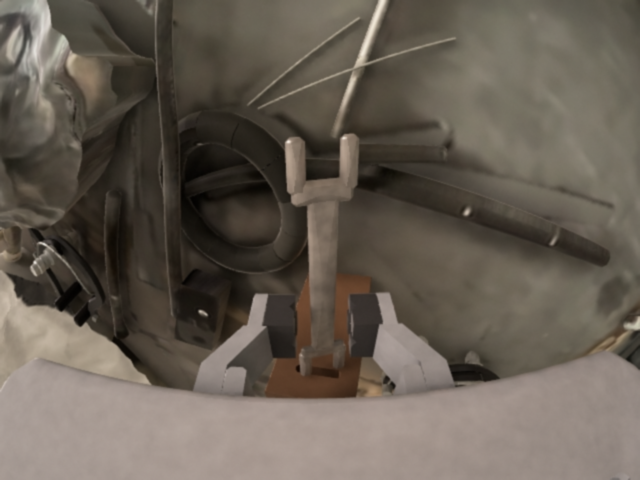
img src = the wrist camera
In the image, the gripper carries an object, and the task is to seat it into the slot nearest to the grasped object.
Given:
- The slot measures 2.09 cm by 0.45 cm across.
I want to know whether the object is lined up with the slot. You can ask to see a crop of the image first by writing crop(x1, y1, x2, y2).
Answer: crop(200, 230, 400, 430)
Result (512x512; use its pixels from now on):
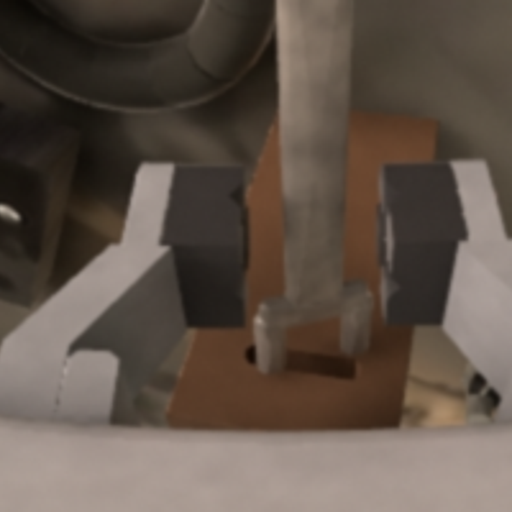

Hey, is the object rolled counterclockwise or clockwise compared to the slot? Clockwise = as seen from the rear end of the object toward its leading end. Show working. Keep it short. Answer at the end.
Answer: Across its leading end, its midline runs from (258, 371) to (367, 346)
Matched to the slot, that would run from (258, 350) to (370, 367)
So it's rolled about 27° counterclockwise
Answer: counterclockwise

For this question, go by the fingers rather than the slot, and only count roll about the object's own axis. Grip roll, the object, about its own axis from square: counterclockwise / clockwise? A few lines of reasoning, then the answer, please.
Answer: Across its leading end, its midline runs from (258, 371) to (367, 346)
Square in the fingers, that would run from (256, 359) to (370, 358)
So it's rolled about 15° counterclockwise
Answer: counterclockwise

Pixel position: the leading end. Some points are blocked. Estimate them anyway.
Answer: (313, 359)

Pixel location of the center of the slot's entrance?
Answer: (302, 361)

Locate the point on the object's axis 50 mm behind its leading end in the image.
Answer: (314, 147)

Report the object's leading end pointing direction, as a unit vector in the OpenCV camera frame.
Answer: [0.00, 0.85, 0.53]

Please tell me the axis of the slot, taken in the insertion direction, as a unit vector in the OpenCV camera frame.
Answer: [0.01, 0.85, 0.53]

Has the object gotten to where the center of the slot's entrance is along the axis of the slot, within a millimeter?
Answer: yes

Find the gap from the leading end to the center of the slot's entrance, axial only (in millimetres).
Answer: 0.7 mm

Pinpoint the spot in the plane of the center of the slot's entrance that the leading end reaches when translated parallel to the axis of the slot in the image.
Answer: (313, 361)

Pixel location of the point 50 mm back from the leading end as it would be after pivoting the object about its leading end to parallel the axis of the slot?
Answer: (310, 149)
